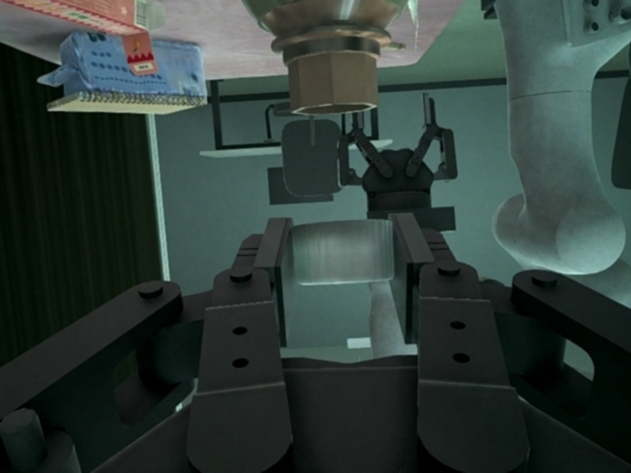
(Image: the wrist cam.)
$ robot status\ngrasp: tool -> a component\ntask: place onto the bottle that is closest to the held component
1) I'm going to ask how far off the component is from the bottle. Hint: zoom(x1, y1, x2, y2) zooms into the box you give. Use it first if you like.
zoom(210, 60, 460, 310)
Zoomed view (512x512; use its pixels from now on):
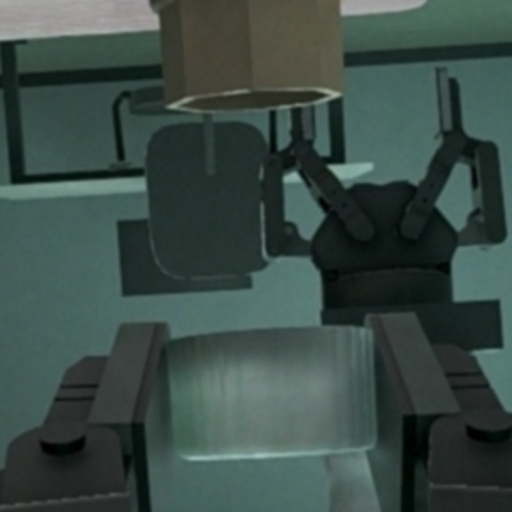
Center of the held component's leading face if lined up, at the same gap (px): (268, 339)
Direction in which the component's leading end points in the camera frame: [-0.05, -1.00, 0.06]
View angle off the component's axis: 86°
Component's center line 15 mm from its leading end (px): (276, 443)
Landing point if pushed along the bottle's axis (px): (256, 105)
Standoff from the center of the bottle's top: 31.7 mm

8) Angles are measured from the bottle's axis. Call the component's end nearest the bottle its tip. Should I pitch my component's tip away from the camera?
No.

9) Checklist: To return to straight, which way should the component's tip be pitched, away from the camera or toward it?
The tip should be pitched 10° toward the camera.
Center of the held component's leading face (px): (269, 336)
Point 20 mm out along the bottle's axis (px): (263, 253)
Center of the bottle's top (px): (255, 101)

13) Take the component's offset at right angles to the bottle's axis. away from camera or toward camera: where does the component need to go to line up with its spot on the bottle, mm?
toward camera, 5.0 mm

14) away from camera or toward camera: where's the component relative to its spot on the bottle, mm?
away from camera, 5.0 mm
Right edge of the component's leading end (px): (373, 330)
